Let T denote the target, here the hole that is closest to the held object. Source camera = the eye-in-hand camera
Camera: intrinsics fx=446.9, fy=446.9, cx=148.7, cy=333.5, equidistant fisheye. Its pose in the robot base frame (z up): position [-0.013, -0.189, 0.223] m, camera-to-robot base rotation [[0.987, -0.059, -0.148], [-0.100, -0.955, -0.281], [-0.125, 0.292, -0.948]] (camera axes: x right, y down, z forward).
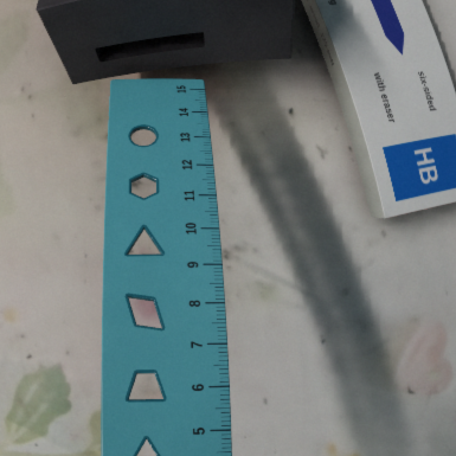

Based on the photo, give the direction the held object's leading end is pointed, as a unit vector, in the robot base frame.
[0.01, 0.86, -0.51]
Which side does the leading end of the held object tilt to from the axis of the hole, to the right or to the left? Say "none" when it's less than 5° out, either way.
none
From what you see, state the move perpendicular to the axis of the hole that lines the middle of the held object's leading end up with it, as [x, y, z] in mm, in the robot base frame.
[-0.8, 4.2, 7.2]
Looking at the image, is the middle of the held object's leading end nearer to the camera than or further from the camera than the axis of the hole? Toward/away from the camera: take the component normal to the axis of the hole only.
further
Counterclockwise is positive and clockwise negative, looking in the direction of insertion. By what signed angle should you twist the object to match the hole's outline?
+11°
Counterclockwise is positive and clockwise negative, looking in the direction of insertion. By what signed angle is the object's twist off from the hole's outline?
-11°
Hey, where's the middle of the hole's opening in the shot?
[150, 46]
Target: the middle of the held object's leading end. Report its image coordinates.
[157, 80]
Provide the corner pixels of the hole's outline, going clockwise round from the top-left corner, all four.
[94, 48], [203, 32], [205, 46], [99, 62]
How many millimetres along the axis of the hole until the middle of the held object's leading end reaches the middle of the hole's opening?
7.8 mm
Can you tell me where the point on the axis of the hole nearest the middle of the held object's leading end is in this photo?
[150, 61]
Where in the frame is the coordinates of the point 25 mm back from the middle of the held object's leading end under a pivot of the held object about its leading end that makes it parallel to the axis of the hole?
[160, 138]
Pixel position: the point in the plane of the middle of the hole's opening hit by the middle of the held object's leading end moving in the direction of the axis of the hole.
[156, 64]
